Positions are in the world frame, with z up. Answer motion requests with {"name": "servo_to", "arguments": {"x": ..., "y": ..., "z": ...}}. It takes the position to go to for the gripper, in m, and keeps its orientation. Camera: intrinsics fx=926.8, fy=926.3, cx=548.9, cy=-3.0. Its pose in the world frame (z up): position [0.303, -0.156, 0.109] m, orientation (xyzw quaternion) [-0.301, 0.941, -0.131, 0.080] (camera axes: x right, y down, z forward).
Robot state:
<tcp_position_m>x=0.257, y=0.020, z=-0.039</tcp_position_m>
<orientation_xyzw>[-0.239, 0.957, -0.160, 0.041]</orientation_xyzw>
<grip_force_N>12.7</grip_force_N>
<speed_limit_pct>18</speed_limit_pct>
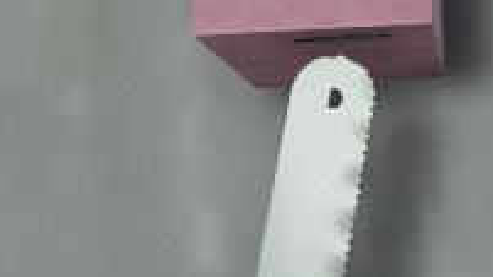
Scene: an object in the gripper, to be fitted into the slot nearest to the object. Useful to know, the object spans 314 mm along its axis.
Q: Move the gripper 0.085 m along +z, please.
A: {"name": "servo_to", "arguments": {"x": 0.257, "y": 0.020, "z": 0.046}}

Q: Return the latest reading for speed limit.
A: 18%
